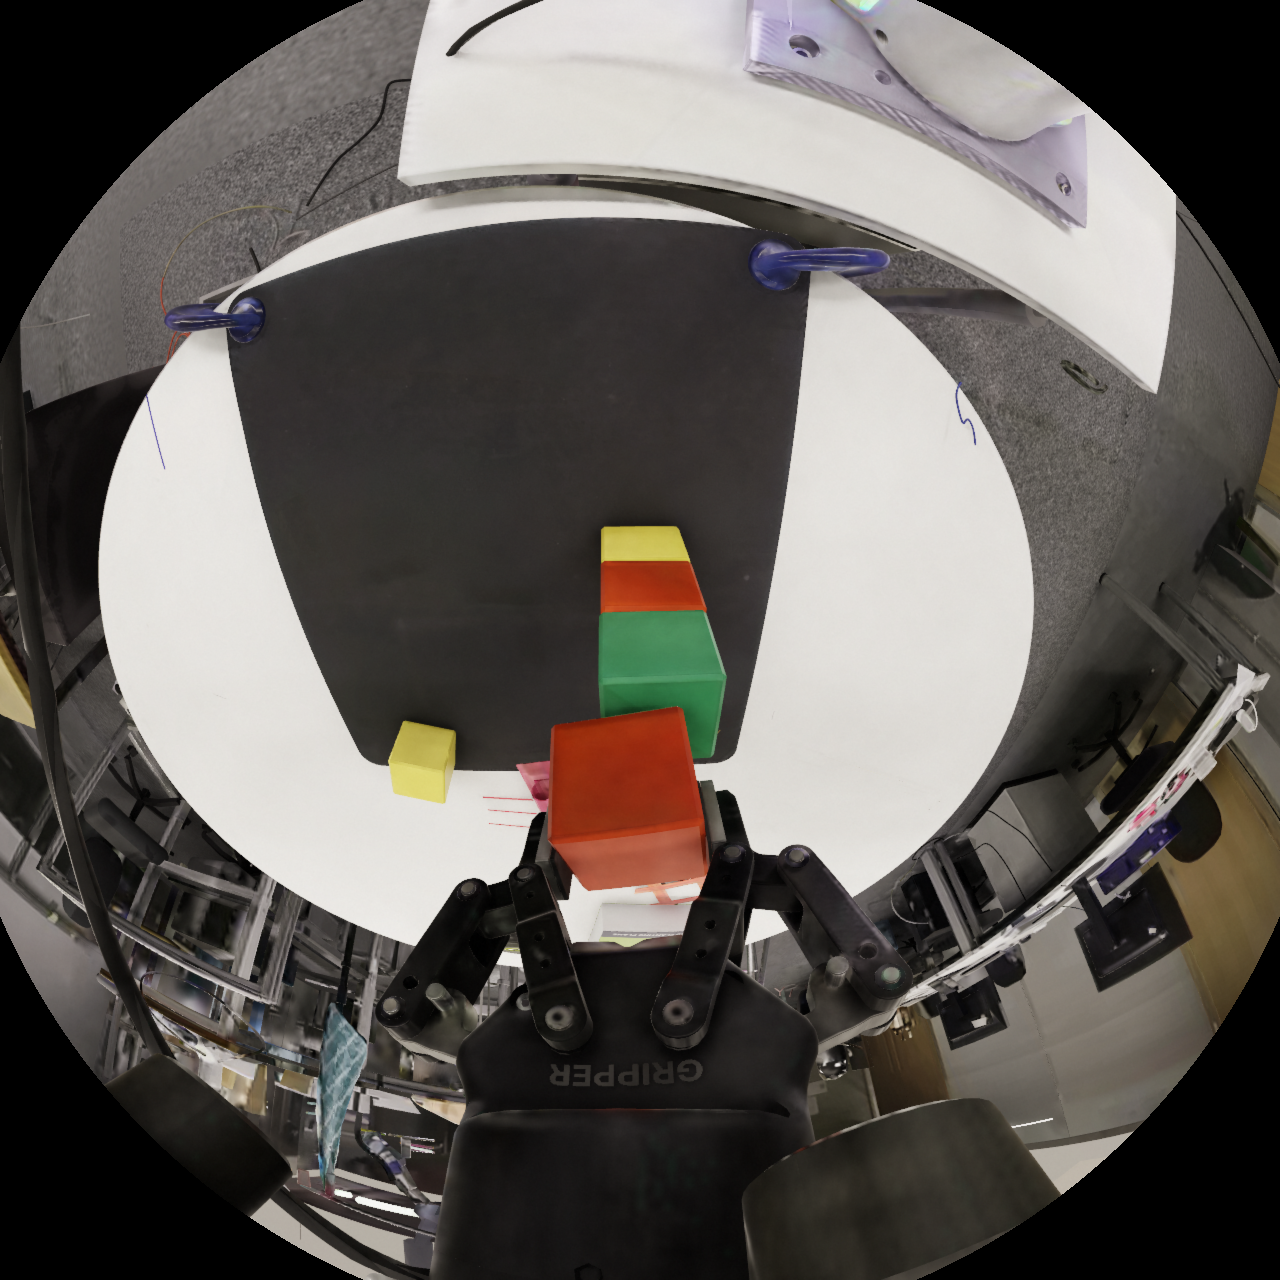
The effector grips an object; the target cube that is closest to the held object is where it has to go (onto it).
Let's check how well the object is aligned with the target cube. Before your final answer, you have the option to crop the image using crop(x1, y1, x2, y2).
crop(400, 580, 790, 970)
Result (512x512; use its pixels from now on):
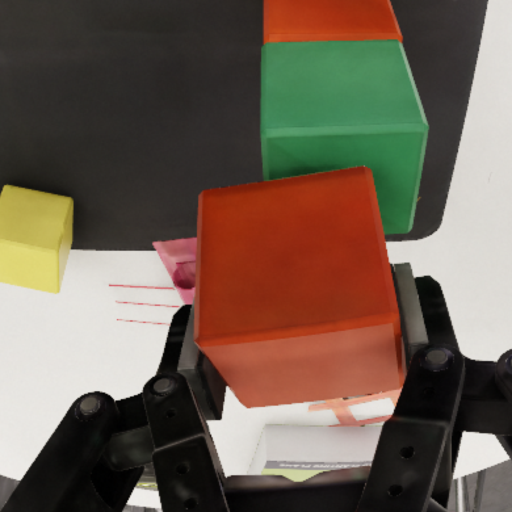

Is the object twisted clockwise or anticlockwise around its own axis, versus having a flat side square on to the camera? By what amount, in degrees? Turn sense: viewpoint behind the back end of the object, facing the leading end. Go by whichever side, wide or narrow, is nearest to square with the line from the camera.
Anticlockwise, 7°
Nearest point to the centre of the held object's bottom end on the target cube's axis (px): (346, 207)

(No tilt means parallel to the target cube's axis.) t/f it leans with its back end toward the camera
false

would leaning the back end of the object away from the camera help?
no
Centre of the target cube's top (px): (343, 190)
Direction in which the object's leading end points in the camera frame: [-0.08, -0.65, 0.75]

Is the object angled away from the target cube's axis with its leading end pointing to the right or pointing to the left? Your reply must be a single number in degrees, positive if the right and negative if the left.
0
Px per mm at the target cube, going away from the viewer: 2.2
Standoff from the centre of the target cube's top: 7 mm

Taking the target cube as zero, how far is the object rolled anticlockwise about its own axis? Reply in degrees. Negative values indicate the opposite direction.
+10

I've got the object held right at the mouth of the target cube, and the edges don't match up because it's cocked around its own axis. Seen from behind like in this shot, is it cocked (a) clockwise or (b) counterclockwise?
b

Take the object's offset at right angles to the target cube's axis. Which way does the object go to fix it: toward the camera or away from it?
Toward the camera, 6 mm.
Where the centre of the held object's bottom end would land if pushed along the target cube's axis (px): (296, 207)

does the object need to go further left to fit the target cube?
no

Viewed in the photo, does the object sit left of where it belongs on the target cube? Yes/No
Yes
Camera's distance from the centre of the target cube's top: 19.8 cm
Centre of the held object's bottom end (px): (297, 224)
